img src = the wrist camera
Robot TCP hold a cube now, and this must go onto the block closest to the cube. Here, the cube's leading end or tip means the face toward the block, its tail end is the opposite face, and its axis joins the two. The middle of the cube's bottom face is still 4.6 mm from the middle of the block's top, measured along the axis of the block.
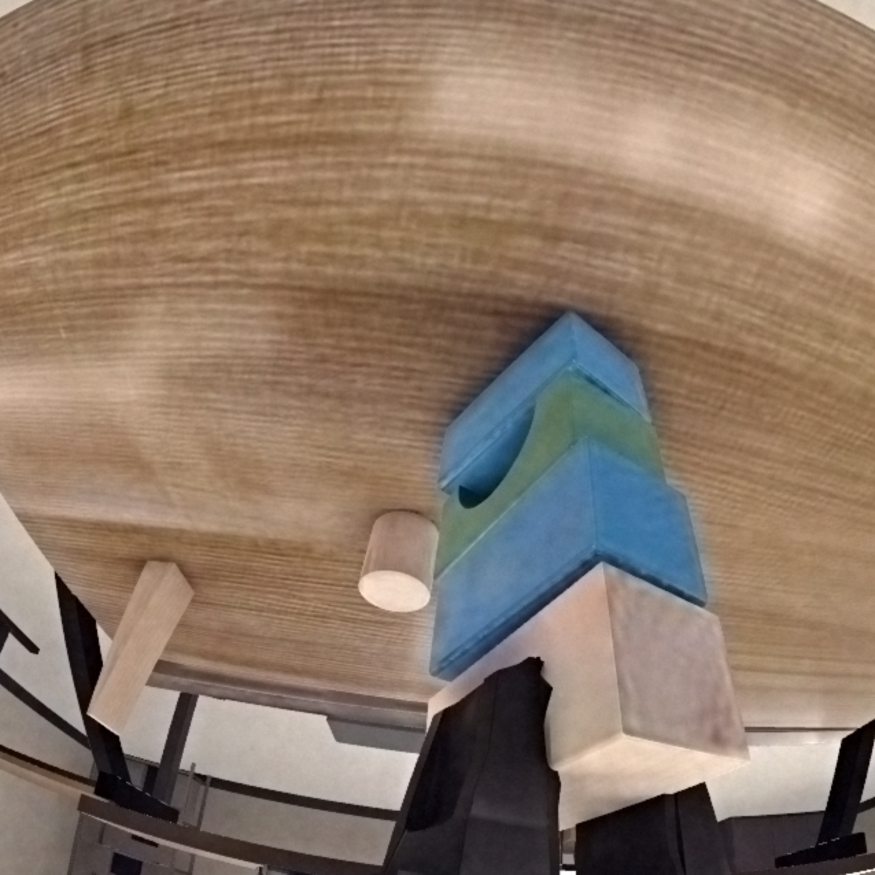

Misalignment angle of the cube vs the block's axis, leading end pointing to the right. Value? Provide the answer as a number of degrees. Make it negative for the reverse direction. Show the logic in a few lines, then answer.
Leading end at [559, 663]
20 mm back along its center line: [563, 755]
If it were straight, that would be at [558, 757]
The difference has a component of 5.1 px to the right
At about 5.34 px/mm, that's 5.1 / 5.34 = 1.0 mm
Its tail end leans asin(1.0 / 20) = 3° that way, so its leading end points to the left
Answer: -3
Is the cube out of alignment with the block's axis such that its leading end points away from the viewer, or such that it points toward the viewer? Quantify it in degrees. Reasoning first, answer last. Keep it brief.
If it were straight, the cube would be seen about 63° from end-on
It's seen about 60° from end-on
Its tail end leans 63 - 60 = 3° toward the viewer, so its leading end points away from the viewer
Answer: Away, 3 degrees
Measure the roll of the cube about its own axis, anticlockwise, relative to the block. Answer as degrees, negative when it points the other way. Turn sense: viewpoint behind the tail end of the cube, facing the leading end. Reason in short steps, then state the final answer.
Across its leading end, its midline runs from [498, 641] to [611, 681]
Matched to the block, that would run from [498, 642] to [611, 681]
So it's rolled about 0°
Answer: 0
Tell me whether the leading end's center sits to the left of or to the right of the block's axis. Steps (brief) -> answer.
Leading end at [559, 663], block at [553, 647]
Gap along the axis ≈ 4.6 mm
Pushed straight on, it lands at [559, 643]
Its miss has a component of 5.9 px to the right
Scale that way ≈ 4.76 px/mm
Offset = 5.9 / 4.76 = 1.2 mm
Answer: Right
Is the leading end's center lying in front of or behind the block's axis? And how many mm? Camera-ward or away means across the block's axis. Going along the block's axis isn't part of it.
In front, 1.6 mm
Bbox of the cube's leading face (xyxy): [428, 556, 718, 727]
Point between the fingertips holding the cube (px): [566, 709]
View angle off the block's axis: 61 degrees
